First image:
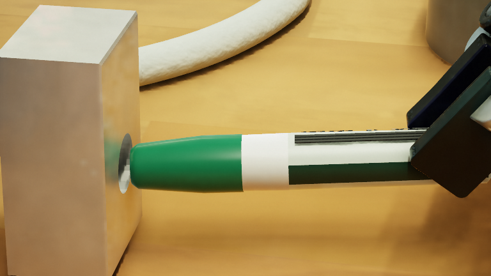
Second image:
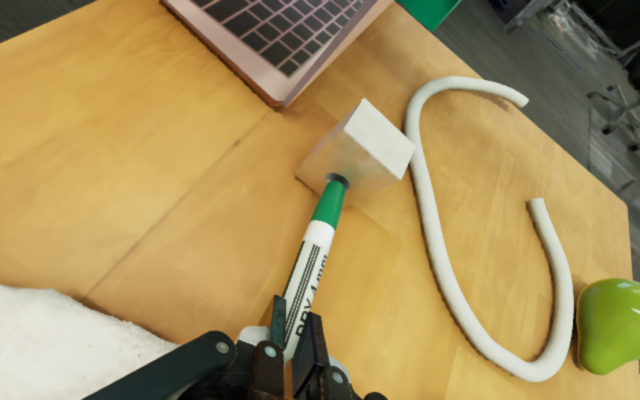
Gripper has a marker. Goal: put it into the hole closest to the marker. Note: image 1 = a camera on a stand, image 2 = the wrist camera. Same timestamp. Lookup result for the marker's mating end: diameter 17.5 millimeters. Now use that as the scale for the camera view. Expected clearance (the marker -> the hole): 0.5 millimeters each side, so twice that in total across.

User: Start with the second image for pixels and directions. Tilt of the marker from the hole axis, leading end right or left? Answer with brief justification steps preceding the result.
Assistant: Leading end at (336, 185)
50 mm back along its center line: (312, 249)
If it were straight, that would be at (302, 244)
The difference has a component of 11.5 px right
At about 1.64 px/mm, that's 11.5 / 1.64 = 7.0 mm
Its back end leans asin(7.0 / 50) = 8° that way, so its leading end points left
Final answer: left
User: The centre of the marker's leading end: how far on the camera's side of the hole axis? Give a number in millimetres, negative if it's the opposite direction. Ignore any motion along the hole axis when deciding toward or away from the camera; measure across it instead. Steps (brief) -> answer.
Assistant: The second image: leading end at (336, 185), hole at (337, 182)
The first image: leading end at (131, 166), hole at (125, 163)
Let g be the gap along the axis, d the offset away from the second image's camera, and s the offset to the right in the second image
s ≈ 0.6 mm
In the second image it looks 2.3 mm out along the axis: 0.82 g + 0.57 d = 2.3
In the first image it looks 0.8 mm across the axis (down is positive): 0.74 d - 0.67 s = 0.8
Solving: g = 1.7 mm, d = 1.6 mm
Final answer: -1.6
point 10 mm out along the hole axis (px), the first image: (157, 165)
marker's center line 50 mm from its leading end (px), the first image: (295, 162)
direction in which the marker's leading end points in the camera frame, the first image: [-1.00, 0.02, 0.05]
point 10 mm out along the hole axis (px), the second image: (331, 193)
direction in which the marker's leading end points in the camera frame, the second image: [0.32, -0.80, 0.50]
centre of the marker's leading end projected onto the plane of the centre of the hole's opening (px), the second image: (337, 184)
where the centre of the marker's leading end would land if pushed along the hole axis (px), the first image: (126, 166)
